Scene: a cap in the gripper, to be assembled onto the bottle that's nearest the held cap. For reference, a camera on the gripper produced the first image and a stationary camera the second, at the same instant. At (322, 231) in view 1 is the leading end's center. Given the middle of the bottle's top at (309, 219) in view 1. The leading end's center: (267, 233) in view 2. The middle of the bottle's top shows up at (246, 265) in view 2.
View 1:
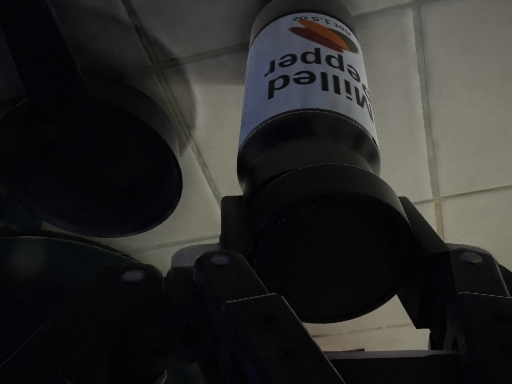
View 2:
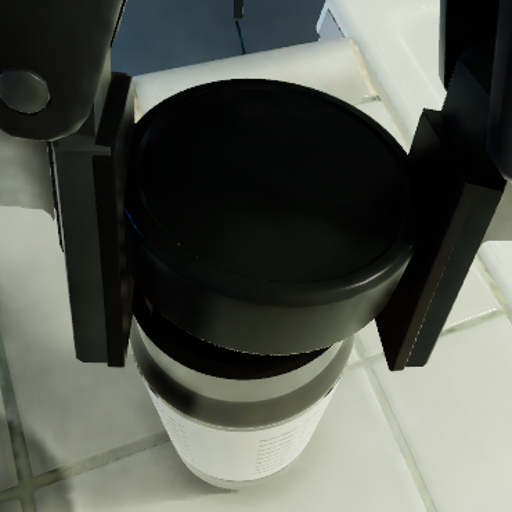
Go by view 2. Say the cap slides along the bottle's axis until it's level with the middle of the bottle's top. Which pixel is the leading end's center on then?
(265, 253)

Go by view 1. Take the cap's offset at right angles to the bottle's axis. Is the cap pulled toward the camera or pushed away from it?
pulled

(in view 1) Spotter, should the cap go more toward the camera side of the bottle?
No

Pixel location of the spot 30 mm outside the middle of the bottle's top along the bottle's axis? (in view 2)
(250, 152)

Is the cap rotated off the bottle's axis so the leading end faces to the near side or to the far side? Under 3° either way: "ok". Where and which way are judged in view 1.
far side

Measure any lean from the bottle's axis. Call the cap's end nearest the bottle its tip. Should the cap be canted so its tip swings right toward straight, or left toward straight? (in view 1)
Right

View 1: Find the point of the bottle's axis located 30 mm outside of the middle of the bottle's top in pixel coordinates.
(312, 307)

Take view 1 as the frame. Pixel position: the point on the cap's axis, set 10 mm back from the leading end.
(328, 255)

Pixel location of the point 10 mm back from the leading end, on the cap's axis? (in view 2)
(275, 190)

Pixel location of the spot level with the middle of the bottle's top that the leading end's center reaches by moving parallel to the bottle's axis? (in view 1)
(321, 214)
